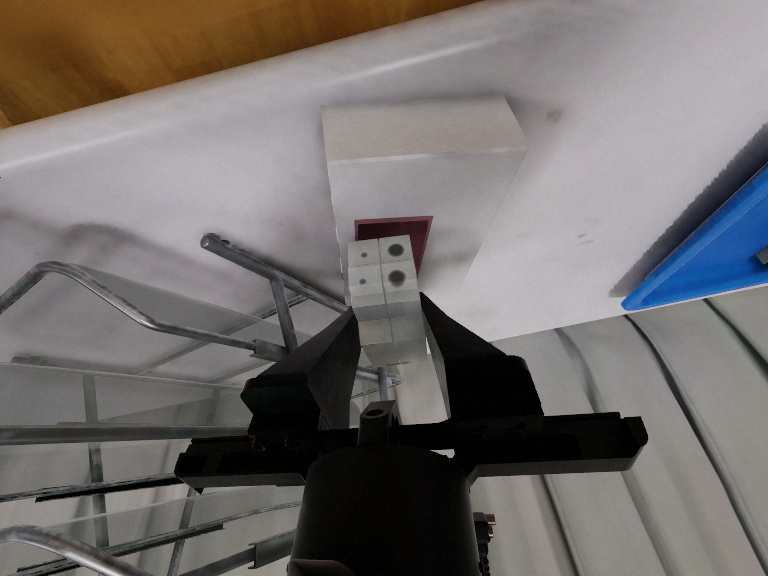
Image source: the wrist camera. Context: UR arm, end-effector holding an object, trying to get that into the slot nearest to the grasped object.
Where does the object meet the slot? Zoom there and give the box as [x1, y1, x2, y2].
[280, 140, 520, 380]
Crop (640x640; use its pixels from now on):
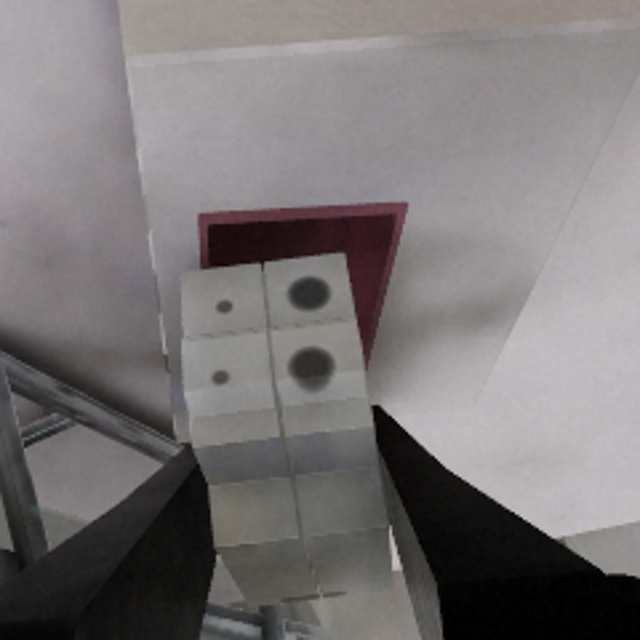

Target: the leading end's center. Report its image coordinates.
(284, 353)

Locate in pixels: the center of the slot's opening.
(293, 327)

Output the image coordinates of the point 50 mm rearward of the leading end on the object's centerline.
(309, 561)

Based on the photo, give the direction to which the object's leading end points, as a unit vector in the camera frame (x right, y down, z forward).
[-0.10, -0.85, 0.52]

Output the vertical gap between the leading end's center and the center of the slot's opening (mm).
6 mm

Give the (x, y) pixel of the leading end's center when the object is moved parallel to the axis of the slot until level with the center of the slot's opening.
(280, 330)

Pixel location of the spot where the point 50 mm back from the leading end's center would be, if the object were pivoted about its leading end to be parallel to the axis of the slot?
(324, 563)

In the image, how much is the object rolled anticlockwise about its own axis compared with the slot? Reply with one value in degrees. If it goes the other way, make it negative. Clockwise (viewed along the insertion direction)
10

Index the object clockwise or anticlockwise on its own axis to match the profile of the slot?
clockwise

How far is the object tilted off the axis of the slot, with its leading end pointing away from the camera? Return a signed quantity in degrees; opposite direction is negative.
4

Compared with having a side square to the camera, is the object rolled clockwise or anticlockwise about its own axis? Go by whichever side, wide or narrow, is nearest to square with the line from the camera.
anticlockwise

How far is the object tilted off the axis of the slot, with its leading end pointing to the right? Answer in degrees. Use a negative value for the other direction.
3

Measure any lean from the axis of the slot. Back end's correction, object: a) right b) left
a
